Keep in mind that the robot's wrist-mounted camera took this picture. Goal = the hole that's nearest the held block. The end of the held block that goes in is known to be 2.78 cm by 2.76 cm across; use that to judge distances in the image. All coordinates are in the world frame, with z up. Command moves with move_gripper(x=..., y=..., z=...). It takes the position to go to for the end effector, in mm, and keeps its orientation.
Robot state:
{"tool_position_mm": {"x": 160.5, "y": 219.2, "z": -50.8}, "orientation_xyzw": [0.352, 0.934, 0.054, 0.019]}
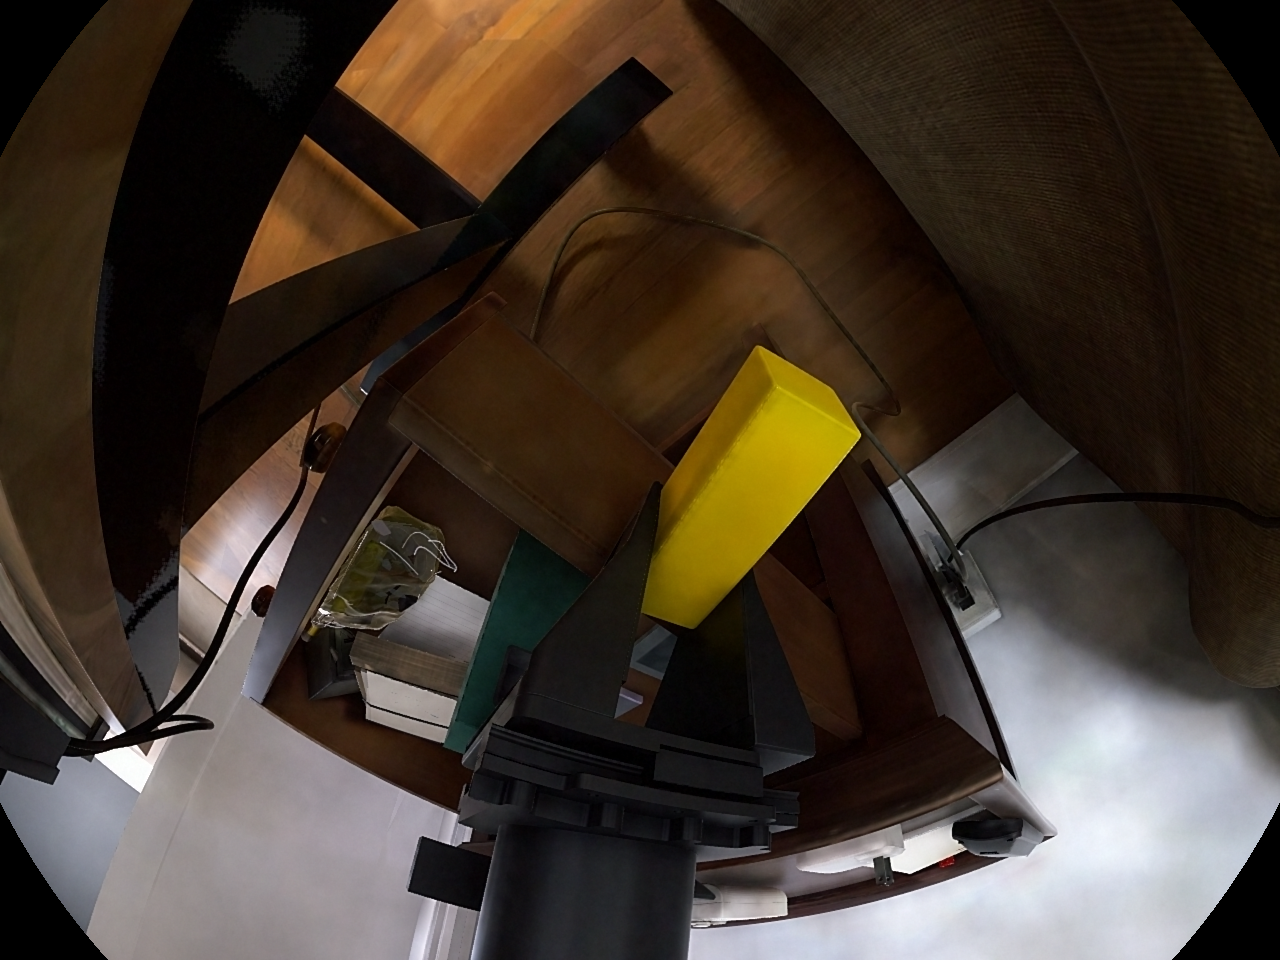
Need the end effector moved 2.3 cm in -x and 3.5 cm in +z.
move_gripper(x=137.5, y=219.2, z=-15.8)
